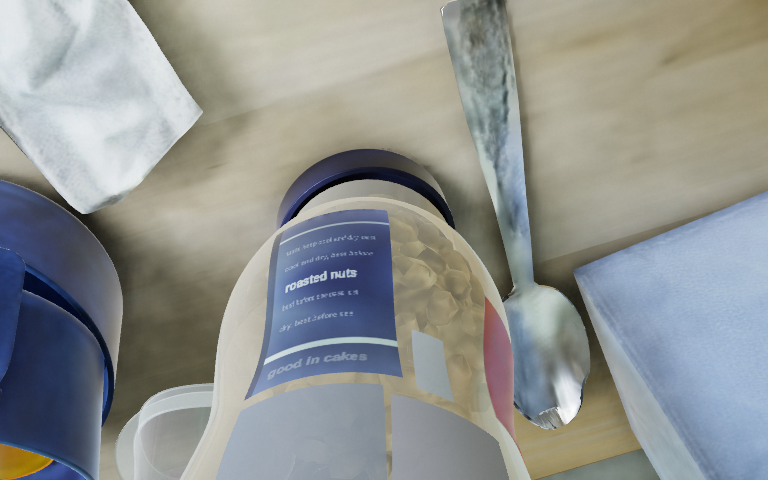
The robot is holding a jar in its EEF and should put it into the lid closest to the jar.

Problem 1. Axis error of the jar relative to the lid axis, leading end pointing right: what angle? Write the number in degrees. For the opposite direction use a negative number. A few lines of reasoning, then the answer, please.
Leading end at x=370, y=258
50 mm back along its center line: x=368, y=336
If it were straight, that would be at x=390, y=348
The difference has a component of 18.4 px left
At about 3.33 px/mm, that's 18.4 / 3.33 = 5.5 mm
Its rear end leans asin(5.5 / 50) = 6° that way, so its leading end points right
Answer: 6

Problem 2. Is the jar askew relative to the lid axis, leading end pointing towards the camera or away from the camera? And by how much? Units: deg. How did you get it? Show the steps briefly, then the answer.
If it were straight, the jar would be seen about 34° from end-on
It's seen about 28° from end-on
Its rear end leans 34 - 28 = 6° towards the camera, so its leading end points away from the camera
Answer: 6° away

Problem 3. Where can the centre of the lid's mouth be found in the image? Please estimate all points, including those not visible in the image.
x=367, y=248

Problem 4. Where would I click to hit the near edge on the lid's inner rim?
x=351, y=174

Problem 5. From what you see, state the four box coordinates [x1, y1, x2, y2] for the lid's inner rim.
[283, 172, 450, 315]

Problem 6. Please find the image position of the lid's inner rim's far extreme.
x=382, y=314

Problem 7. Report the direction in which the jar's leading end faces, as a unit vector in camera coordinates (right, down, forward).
[-0.01, -0.45, 0.90]

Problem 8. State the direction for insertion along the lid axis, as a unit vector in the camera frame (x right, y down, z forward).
[-0.14, -0.53, 0.84]

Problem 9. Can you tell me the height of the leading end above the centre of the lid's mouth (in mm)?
7.0

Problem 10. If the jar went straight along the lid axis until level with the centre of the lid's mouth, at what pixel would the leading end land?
x=367, y=248

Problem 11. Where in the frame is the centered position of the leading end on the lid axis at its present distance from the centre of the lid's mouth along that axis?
x=370, y=258
